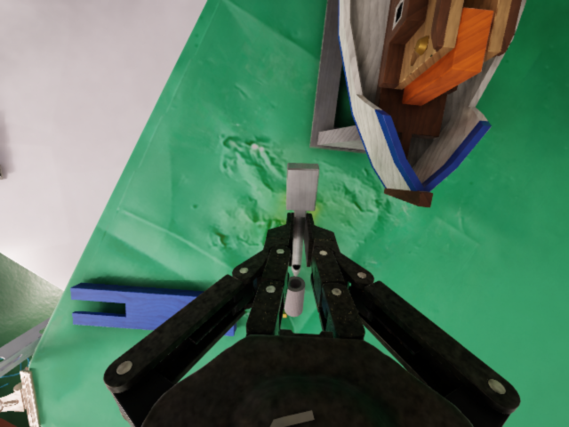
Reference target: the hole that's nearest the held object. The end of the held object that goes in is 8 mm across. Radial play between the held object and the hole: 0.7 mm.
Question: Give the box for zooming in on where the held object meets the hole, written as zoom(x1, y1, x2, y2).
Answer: zoom(250, 200, 350, 300)
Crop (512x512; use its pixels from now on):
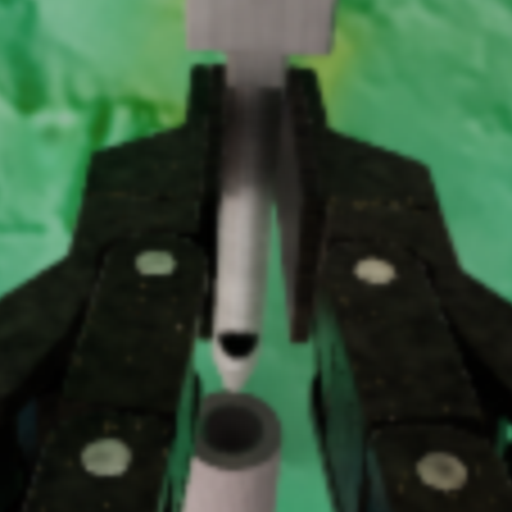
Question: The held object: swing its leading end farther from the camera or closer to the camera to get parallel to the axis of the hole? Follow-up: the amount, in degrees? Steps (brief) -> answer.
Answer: Leading end at (234, 384)
50 mm back along its center line: (250, 147)
If it were straight, that would be at (250, 133)
The difference has a component of 13.0 px closer to the camera
At about 4.21 px/mm, that's 13.0 / 4.21 = 3.1 mm
Its rear end leans asin(3.1 / 50) = 4° that way, so its leading end points farther from the camera
So: Closer, 4°
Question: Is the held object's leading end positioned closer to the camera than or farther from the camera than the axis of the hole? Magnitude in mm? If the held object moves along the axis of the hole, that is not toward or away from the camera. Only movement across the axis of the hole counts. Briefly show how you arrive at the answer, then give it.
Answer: Leading end at (234, 384), hole at (231, 429)
Gap along the axis ≈ 15.2 mm
Pushed straight in, it lands at (230, 448)
Its miss has a component of 19.0 px closer to the camera
Scale that way ≈ 4.64 px/mm
Offset = 19.0 / 4.64 = 4.1 mm
So: Closer, 4.1 mm
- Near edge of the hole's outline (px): (229, 450)
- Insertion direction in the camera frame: [-0.02, 0.84, 0.54]
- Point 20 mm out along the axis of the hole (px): (236, 345)
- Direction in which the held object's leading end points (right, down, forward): [-0.02, 0.81, 0.59]
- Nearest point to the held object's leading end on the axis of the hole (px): (235, 365)
